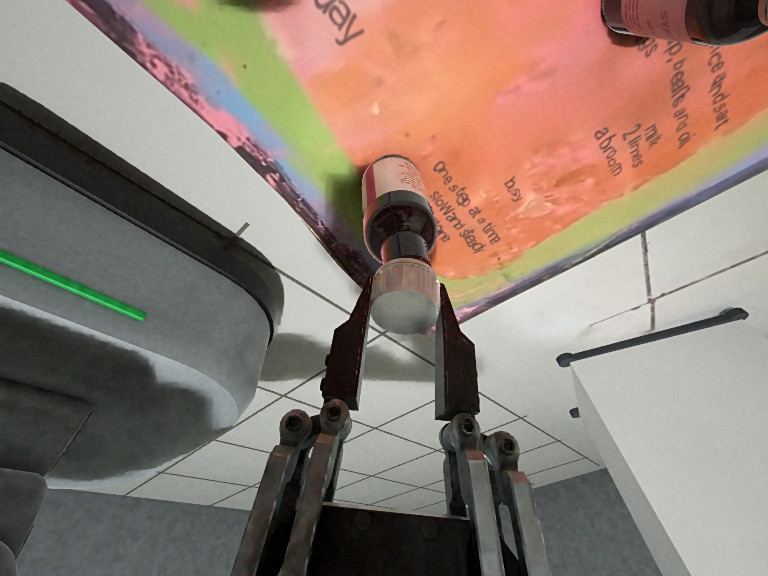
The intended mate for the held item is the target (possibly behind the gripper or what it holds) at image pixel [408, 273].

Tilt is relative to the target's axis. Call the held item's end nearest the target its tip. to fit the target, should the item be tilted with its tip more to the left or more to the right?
left
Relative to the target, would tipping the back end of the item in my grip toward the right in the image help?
Yes
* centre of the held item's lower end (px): (405, 282)
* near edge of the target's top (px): (404, 254)
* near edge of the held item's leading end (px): (401, 257)
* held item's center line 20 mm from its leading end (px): (404, 312)
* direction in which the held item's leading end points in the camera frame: [0.09, -0.71, 0.70]
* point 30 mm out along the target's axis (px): (416, 318)
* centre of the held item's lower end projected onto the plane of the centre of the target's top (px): (404, 274)
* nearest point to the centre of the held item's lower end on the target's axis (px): (409, 281)
